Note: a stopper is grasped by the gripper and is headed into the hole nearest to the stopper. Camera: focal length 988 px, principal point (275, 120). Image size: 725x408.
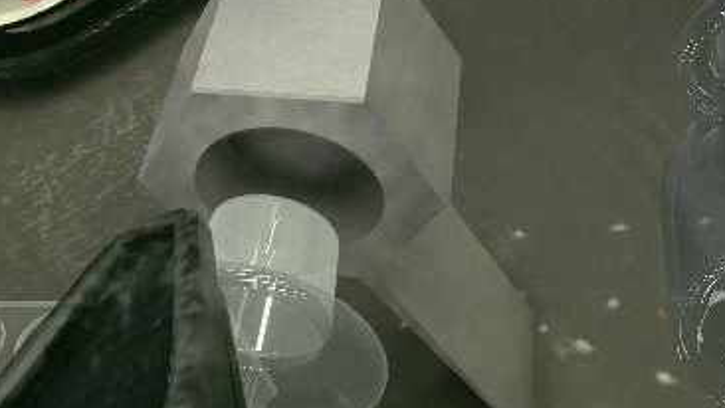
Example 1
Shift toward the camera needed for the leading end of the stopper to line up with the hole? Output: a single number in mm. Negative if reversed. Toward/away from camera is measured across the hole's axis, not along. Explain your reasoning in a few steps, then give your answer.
Leading end at (273, 237), hole at (288, 193)
Gap along the axis ≈ 1.0 mm
Pushed straight in, it lands at (274, 232)
Its miss has a component of 40.9 px away from the camera
Scale that way ≈ 4.07 px/mm
Offset = 40.9 / 4.07 = 10.0 mm
So: 10.0

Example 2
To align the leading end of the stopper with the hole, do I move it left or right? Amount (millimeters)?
0.7 mm right

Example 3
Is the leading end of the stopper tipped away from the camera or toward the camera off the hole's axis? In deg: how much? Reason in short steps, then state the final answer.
If it were straight, the stopper would be seen about 55° from end-on
It's seen about 54° from end-on
Its tail end leans 55 - 54 = 1° toward the camera, so its leading end points away from the camera
So: 1° away
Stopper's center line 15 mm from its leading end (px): (253, 321)
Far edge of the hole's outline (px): (276, 247)
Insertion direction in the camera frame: [0.18, -0.72, 0.67]
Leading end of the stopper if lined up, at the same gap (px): (287, 198)
